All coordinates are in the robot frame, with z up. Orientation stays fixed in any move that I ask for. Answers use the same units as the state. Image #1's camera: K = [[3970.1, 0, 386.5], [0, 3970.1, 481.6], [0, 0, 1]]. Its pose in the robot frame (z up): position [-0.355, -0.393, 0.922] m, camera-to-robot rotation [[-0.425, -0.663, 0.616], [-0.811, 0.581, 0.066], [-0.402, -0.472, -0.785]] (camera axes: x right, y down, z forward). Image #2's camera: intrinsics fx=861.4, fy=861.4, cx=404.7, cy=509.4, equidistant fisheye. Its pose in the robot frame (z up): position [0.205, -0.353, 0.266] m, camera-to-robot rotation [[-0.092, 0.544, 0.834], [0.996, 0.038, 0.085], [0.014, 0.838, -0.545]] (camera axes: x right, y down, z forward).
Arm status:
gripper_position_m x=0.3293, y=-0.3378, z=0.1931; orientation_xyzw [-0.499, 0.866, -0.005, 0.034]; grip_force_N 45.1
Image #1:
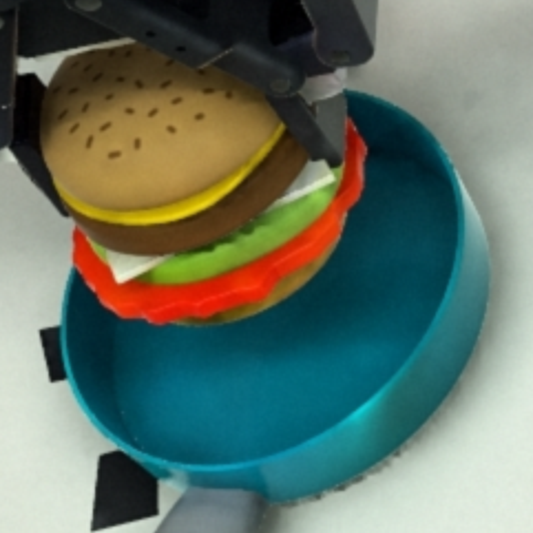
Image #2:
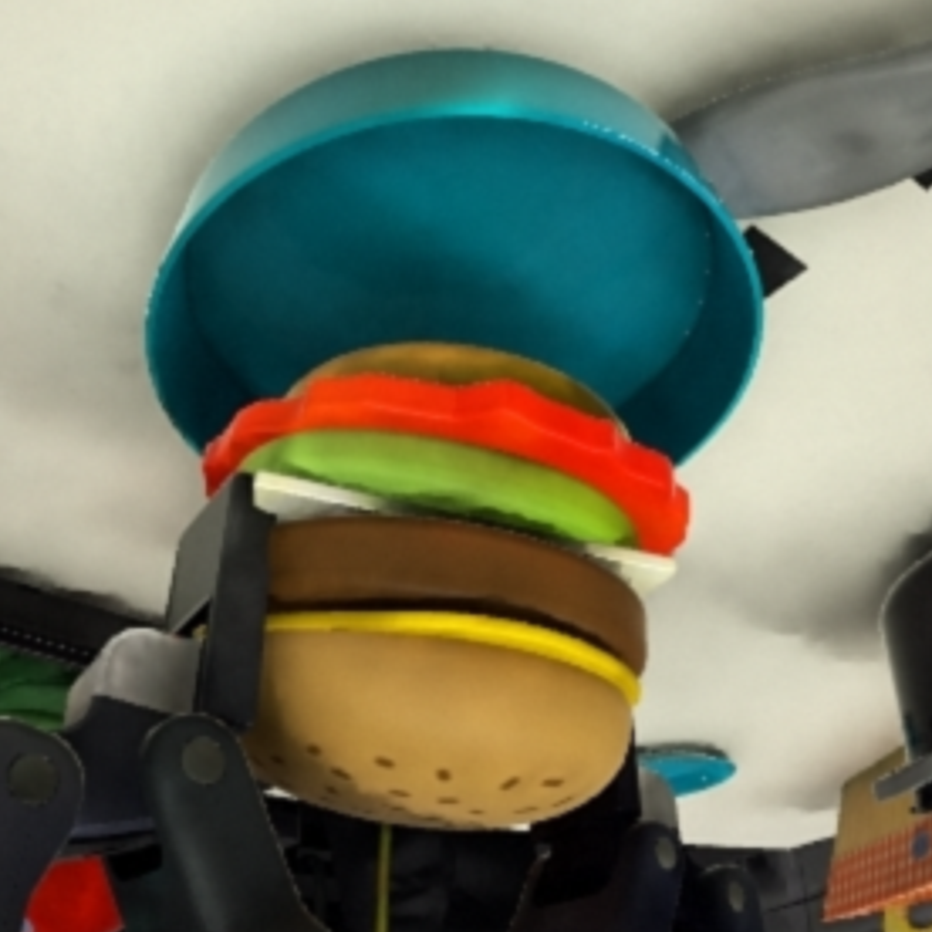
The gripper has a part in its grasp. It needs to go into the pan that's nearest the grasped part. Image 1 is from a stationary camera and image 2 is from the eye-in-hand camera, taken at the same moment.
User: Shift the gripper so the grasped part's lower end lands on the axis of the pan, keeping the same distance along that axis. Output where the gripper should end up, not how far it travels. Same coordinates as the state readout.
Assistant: x=0.3292, y=-0.3365, z=0.1931
